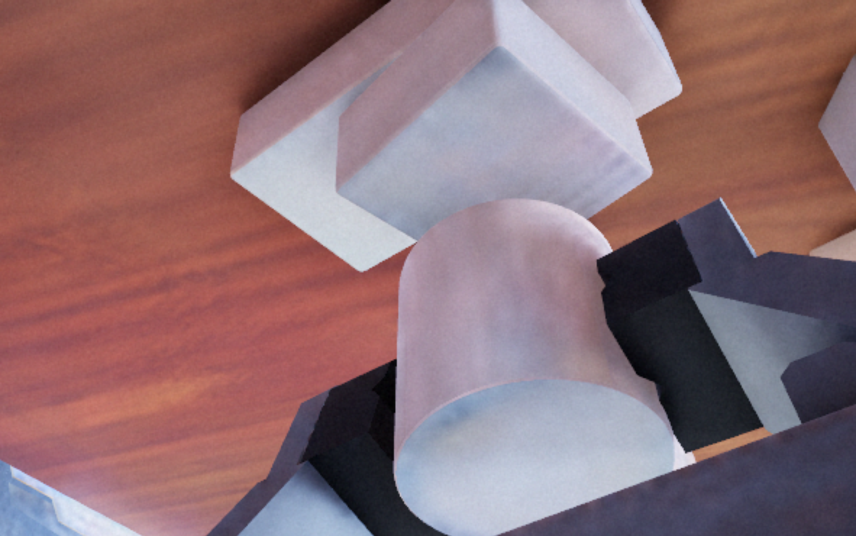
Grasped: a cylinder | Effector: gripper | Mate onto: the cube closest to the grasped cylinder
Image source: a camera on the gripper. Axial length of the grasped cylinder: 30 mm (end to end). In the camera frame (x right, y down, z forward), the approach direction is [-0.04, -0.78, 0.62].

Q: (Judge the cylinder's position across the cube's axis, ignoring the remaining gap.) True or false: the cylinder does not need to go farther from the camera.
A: True

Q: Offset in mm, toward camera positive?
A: -12 mm

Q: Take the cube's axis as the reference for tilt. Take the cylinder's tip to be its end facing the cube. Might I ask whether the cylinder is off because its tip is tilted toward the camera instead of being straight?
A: No

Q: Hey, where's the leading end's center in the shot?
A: (507, 288)

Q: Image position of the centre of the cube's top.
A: (494, 184)

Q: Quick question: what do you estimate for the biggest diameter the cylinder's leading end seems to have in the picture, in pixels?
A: 218 px

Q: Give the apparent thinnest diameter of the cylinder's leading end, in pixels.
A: 165 px

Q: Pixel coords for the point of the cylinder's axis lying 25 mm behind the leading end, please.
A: (528, 437)

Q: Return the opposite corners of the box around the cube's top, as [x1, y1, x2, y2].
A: [329, 38, 658, 287]

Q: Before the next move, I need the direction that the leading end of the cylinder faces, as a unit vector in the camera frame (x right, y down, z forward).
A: [-0.01, -0.65, 0.76]

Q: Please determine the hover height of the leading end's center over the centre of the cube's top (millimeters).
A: 8 mm

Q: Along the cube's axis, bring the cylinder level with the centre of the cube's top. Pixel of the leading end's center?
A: (501, 244)

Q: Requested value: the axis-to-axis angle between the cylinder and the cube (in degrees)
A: 11.3 deg
